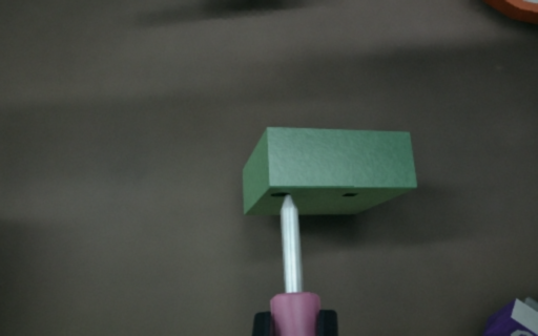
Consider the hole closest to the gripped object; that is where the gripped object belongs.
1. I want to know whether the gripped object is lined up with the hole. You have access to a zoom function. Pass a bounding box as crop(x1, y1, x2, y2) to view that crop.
crop(230, 180, 340, 290)
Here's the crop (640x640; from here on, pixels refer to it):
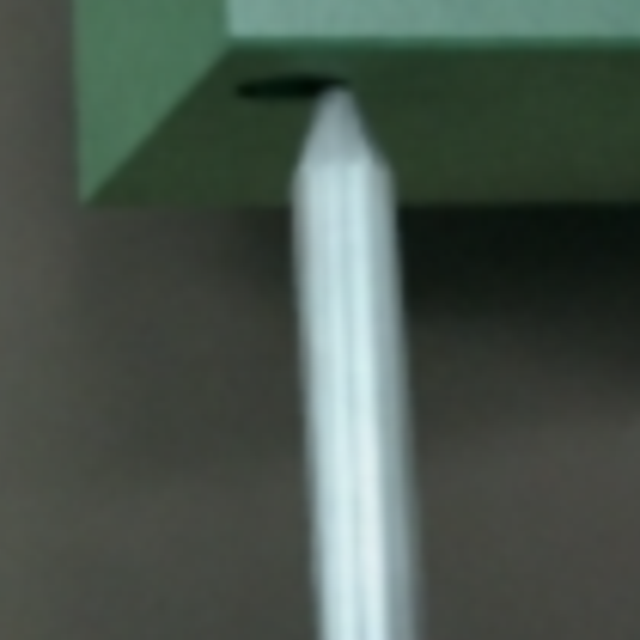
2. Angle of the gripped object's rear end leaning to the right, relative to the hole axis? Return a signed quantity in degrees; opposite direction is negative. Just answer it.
0.5
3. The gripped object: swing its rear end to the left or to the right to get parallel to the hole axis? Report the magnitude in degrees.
left, 0.5°
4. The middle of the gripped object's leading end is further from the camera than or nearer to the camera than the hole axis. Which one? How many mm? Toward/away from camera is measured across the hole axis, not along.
Unclear from this view: somewhere between 9.0 mm nearer and 2.0 mm further. I'd look again from closer, or from another side.
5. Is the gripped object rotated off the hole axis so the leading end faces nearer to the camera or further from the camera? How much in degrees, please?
further, 9.6°
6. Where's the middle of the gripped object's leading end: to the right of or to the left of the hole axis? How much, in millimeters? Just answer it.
right, 3.2 mm
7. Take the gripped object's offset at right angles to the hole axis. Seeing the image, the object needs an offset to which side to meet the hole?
The left
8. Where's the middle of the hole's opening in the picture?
(292, 88)
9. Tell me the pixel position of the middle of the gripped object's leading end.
(335, 91)
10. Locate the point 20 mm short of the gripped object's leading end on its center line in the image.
(353, 352)
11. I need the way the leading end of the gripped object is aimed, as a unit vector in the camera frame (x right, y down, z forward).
[-0.04, -0.90, 0.42]
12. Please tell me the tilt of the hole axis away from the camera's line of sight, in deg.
78.1°
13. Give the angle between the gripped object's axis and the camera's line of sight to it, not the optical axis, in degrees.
68.7°
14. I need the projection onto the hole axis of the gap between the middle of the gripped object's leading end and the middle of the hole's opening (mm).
1.6 mm
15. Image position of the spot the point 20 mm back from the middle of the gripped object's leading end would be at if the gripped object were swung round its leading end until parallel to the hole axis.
(350, 361)
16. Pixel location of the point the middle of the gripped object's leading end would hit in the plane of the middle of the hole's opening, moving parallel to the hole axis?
(334, 70)
